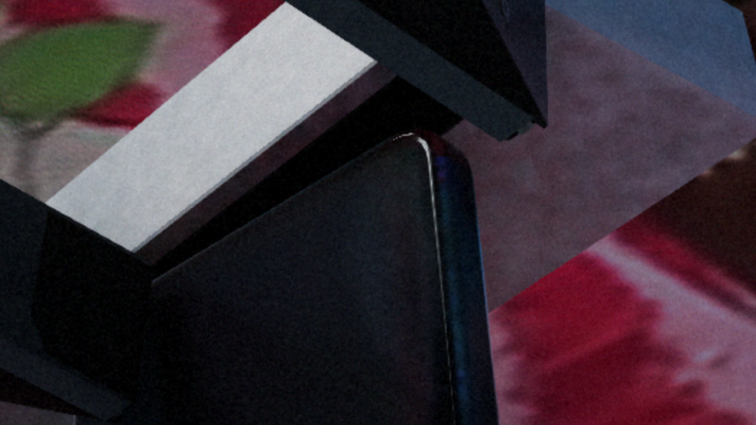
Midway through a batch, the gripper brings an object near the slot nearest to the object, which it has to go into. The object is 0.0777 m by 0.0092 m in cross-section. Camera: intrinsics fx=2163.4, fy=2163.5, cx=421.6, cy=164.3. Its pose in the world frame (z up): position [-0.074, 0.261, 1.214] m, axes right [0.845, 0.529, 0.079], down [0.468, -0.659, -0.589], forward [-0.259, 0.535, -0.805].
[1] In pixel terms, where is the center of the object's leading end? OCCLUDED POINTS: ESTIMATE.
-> (263, 230)

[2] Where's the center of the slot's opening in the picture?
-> (289, 206)

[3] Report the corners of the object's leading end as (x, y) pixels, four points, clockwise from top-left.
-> (91, 312), (413, 117), (449, 142), (129, 331)

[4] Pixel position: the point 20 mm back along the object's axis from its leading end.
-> (266, 339)

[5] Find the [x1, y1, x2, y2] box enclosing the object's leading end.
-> [91, 117, 449, 331]

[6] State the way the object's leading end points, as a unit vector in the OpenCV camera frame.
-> [-0.07, -0.79, 0.62]

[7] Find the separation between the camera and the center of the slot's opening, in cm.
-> 33.8 cm

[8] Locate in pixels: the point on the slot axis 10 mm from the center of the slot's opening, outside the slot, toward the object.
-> (294, 260)

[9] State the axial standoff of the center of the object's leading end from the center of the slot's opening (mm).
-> 5.2 mm

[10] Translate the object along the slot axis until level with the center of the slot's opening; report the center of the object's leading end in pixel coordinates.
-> (260, 203)

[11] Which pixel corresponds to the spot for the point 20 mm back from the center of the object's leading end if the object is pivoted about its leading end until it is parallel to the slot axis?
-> (272, 342)

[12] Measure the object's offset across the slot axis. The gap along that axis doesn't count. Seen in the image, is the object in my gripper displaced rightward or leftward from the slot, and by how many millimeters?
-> Leftward, 4.4 mm

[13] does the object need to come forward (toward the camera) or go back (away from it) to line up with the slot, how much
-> back, 1.6 mm

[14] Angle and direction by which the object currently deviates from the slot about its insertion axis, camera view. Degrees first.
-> 7° clockwise

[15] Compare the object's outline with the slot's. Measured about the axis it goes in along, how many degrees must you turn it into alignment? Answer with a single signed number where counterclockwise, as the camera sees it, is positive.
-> +7 degrees

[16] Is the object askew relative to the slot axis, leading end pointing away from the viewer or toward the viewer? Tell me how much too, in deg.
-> away, 2 degrees

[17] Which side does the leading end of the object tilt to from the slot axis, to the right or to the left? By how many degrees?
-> right, 3 degrees

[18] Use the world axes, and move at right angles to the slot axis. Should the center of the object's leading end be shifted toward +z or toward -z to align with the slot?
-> -z

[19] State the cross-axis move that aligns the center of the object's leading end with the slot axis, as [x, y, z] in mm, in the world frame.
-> [3.5, 2.8, -1.3]

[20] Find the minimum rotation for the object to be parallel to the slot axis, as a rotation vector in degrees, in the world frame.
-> [2, 1, 3]
